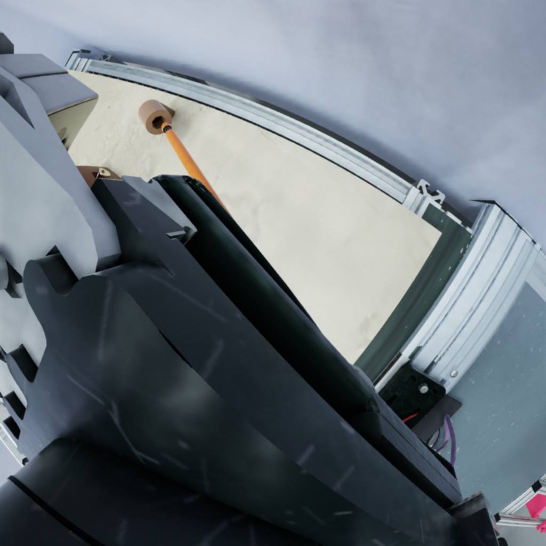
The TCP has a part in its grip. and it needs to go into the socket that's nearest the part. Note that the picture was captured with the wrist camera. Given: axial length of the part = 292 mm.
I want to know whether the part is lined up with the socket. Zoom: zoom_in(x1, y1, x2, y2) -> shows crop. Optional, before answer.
zoom_in(100, 70, 200, 170)
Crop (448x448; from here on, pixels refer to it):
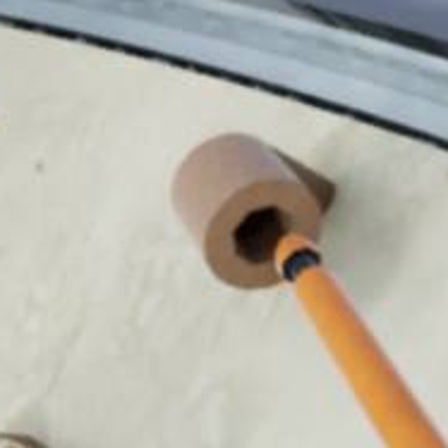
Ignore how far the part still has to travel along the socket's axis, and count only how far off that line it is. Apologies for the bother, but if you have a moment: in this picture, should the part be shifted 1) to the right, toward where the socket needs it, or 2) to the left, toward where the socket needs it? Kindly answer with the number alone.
2
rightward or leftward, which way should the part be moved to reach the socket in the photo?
leftward
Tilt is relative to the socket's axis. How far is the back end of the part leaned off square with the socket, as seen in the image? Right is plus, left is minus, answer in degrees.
-3°
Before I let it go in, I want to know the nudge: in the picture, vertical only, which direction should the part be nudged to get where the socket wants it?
Down
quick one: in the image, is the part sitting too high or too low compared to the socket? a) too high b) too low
a
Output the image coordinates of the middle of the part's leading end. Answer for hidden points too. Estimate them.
(286, 242)
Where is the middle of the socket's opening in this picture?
(263, 235)
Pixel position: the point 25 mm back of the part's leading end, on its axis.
(314, 286)
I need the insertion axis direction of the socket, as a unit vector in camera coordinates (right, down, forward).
[-0.56, -0.74, 0.38]
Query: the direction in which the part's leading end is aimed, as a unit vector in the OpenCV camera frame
[-0.52, -0.76, 0.40]
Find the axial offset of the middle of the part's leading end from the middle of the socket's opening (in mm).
13.4
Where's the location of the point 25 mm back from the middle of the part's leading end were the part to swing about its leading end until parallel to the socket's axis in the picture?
(319, 284)
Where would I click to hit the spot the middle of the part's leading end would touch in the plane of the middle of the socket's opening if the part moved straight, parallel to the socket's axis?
(270, 222)
